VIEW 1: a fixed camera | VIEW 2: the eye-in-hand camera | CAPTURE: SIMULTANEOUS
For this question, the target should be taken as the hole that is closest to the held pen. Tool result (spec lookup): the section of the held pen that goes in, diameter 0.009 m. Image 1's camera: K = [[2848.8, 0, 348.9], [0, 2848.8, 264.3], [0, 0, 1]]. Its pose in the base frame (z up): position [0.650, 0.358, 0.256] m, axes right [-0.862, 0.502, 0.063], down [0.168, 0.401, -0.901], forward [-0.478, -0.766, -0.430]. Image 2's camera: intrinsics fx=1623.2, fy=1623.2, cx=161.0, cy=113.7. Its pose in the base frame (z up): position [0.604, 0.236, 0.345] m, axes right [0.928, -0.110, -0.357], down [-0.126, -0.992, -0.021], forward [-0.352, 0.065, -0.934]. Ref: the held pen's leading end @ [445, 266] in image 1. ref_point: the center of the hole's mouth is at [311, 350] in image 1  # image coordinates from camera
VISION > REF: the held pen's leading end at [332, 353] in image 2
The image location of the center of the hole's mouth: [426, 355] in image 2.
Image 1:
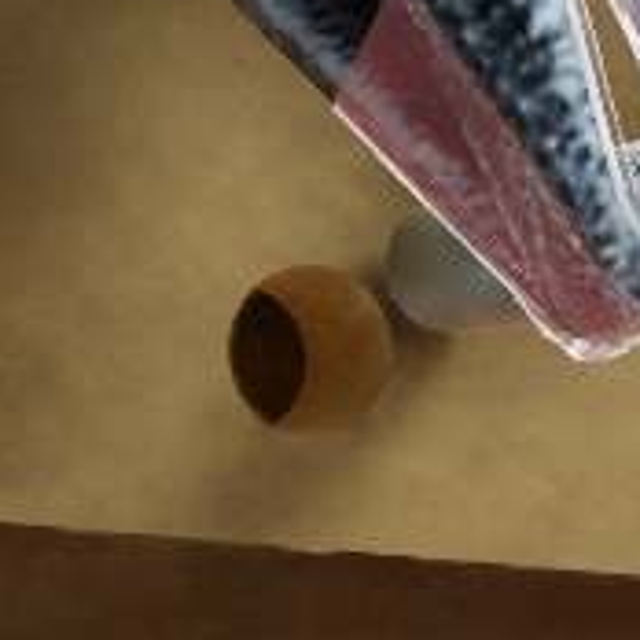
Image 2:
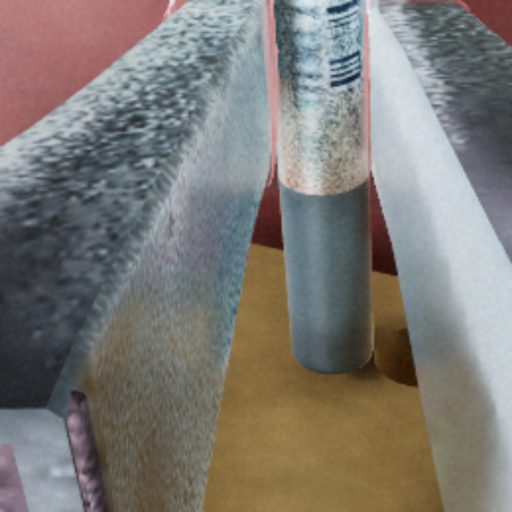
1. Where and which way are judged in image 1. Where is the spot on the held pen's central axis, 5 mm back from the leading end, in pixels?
[470, 261]
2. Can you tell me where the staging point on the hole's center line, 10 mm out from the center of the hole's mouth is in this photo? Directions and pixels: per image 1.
[360, 343]
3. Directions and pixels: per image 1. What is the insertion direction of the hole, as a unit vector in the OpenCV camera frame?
[-0.31, 0.07, 0.95]
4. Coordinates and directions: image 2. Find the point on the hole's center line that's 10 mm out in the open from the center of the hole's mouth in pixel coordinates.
[422, 277]
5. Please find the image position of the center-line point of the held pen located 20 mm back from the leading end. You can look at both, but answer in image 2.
[324, 191]
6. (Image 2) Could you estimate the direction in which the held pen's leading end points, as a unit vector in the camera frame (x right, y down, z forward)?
[0.09, 0.88, 0.47]
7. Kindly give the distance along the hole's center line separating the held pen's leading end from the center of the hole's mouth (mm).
2.2
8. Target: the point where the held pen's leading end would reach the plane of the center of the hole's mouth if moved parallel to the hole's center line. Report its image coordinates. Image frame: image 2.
[334, 370]
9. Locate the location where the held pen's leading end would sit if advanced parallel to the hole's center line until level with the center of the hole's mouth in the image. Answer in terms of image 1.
[433, 269]
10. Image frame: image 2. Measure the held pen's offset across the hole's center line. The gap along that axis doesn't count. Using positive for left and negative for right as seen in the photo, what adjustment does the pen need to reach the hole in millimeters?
-9.8 mm
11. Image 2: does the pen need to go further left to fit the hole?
no
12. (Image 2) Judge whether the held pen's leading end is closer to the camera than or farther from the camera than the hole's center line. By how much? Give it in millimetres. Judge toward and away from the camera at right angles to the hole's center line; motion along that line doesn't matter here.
1.9 mm closer
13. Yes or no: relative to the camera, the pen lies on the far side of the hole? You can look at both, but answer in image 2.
No
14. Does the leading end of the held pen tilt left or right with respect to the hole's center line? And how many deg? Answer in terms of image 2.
1.3° left
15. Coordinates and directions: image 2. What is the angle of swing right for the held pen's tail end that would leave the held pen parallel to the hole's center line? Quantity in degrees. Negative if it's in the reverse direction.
-1.3
